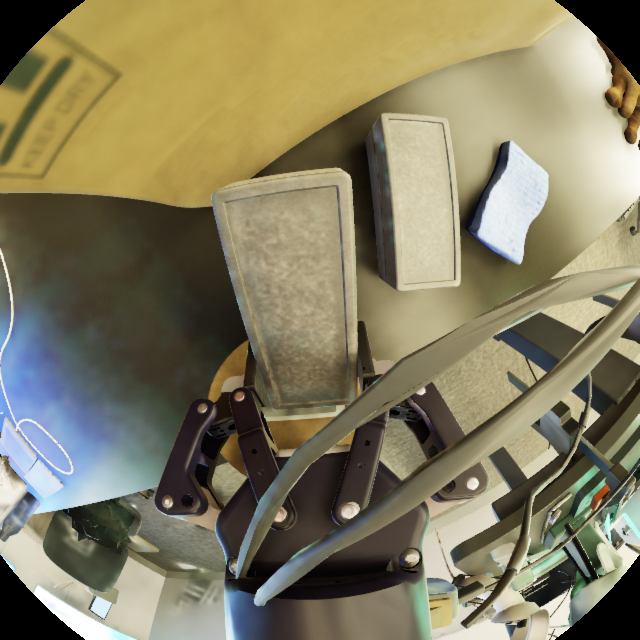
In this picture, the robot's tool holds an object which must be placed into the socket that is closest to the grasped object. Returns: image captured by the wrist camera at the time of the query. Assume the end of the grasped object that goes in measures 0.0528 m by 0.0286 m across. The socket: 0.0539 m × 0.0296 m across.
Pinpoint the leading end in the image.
(314, 391)
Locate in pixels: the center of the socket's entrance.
(293, 394)
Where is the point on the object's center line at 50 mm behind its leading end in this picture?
(304, 330)
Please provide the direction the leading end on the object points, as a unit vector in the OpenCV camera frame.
[0.10, 0.81, 0.57]
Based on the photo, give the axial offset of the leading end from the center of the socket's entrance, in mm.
5.2 mm
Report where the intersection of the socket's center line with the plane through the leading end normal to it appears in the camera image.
(292, 391)
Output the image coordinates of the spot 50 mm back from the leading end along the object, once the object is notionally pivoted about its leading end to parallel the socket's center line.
(306, 347)
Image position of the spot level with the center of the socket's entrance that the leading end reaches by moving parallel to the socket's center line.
(315, 394)
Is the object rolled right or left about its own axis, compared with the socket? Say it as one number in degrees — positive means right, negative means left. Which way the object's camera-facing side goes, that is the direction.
-1
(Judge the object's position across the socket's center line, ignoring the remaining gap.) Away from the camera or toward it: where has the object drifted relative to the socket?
Toward it
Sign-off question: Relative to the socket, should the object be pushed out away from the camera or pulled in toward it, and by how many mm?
Out away from the camera, 3.7 mm
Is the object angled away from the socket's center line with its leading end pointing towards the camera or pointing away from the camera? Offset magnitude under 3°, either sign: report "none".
Towards
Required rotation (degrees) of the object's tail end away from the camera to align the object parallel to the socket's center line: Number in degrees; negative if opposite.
-14
